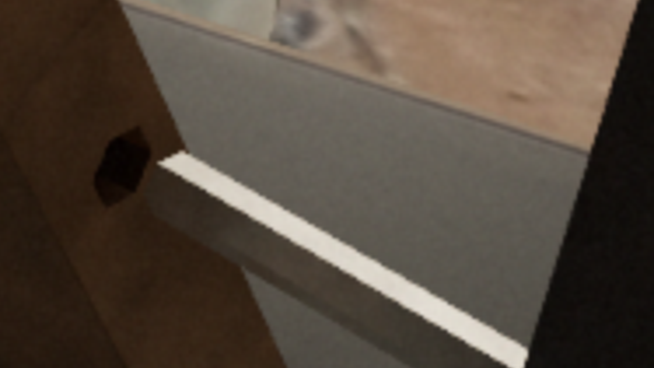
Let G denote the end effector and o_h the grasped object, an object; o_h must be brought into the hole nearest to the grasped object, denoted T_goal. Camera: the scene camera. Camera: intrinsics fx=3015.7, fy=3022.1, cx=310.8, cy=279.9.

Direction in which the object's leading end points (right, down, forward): [-0.73, -0.43, 0.52]
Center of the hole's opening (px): [122, 167]
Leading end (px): [167, 183]
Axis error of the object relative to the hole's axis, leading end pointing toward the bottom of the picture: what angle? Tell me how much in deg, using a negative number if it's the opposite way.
-4
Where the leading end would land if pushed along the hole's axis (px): [126, 163]
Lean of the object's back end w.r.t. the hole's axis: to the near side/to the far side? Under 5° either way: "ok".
ok
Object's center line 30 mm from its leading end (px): [385, 311]
